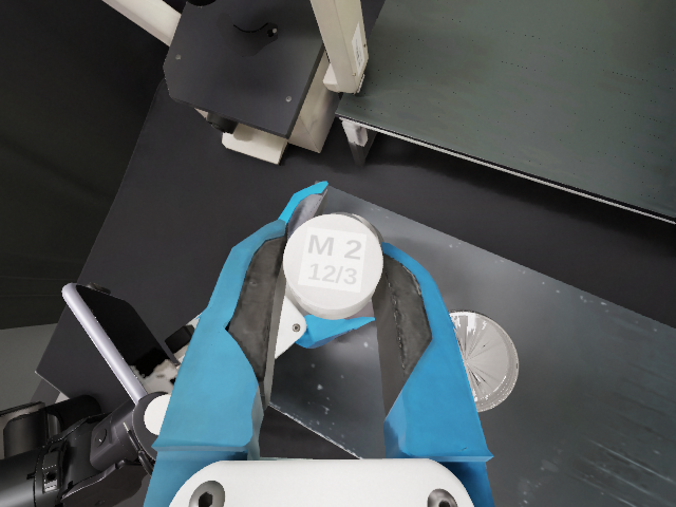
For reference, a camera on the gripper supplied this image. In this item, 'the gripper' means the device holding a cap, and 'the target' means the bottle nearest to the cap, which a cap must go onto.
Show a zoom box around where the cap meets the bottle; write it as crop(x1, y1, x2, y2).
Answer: crop(210, 110, 460, 360)
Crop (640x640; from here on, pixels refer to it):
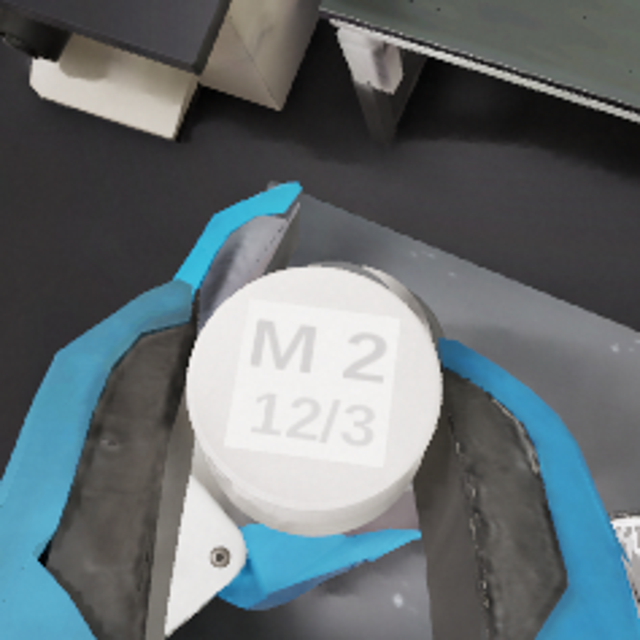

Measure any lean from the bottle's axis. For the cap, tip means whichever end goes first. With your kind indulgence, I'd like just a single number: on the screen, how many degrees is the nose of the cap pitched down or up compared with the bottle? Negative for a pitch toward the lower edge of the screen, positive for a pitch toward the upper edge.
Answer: -13°

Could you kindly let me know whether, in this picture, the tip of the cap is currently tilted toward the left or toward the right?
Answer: The tip is tilted toward the left.

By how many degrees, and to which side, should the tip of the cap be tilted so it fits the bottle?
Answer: 10° to the right

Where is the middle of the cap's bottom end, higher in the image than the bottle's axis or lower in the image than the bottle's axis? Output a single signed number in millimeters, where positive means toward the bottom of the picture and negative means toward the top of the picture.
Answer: +20.7
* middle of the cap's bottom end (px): (314, 423)
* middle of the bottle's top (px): (329, 336)
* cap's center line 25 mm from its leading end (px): (314, 384)
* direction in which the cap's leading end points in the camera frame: [-0.02, 0.31, 0.95]
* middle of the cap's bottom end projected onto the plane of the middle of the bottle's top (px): (340, 426)
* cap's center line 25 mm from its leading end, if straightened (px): (284, 419)
